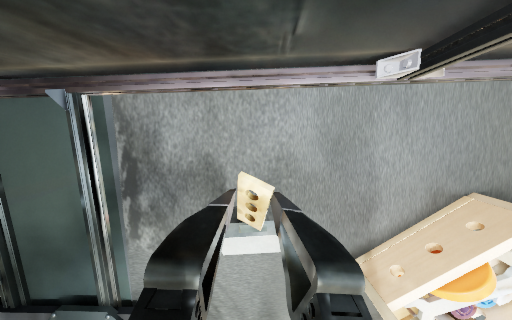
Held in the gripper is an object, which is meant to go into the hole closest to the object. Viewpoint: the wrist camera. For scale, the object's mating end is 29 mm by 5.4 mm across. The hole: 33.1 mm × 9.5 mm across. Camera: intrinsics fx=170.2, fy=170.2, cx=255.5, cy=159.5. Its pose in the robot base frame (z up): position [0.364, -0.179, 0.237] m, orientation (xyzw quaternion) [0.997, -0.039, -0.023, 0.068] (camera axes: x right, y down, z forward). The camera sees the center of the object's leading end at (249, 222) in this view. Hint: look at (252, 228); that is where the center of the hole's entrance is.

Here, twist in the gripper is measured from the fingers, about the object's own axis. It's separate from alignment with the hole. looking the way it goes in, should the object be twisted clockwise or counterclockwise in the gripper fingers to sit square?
counterclockwise
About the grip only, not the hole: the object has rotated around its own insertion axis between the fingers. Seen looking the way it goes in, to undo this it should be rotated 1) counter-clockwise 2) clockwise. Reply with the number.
1
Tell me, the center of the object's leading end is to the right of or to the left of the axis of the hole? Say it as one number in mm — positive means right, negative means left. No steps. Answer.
-2.1
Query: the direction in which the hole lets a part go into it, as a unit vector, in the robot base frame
[0.00, -0.84, -0.55]
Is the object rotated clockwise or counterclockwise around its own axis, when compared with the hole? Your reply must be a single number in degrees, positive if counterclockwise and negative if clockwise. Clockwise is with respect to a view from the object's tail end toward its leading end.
-28
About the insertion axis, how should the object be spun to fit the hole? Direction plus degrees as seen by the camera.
CCW 28°
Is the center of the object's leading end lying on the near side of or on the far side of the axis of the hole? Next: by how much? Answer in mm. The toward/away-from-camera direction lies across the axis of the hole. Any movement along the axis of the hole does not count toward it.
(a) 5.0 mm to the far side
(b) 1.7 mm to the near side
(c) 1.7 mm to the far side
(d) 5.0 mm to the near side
d
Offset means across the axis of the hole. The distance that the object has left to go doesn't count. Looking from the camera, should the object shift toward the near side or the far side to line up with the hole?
Far side
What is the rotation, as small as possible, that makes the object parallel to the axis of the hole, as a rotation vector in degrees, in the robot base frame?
[-3, -6, 9]
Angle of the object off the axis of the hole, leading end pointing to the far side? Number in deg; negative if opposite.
6
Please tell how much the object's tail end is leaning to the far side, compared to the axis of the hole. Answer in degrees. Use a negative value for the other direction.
-6
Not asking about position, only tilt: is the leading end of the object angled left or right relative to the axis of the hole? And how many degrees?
Left, 10°
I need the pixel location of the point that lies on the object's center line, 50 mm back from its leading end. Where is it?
(253, 196)
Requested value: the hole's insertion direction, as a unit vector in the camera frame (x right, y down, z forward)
[0.09, 0.75, 0.66]
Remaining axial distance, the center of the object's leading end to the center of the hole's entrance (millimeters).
23.6 mm
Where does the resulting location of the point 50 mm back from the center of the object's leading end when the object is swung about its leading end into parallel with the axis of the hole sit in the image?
(243, 193)
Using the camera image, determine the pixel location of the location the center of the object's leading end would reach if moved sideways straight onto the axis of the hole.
(250, 217)
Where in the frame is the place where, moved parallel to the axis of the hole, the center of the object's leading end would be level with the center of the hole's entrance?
(251, 232)
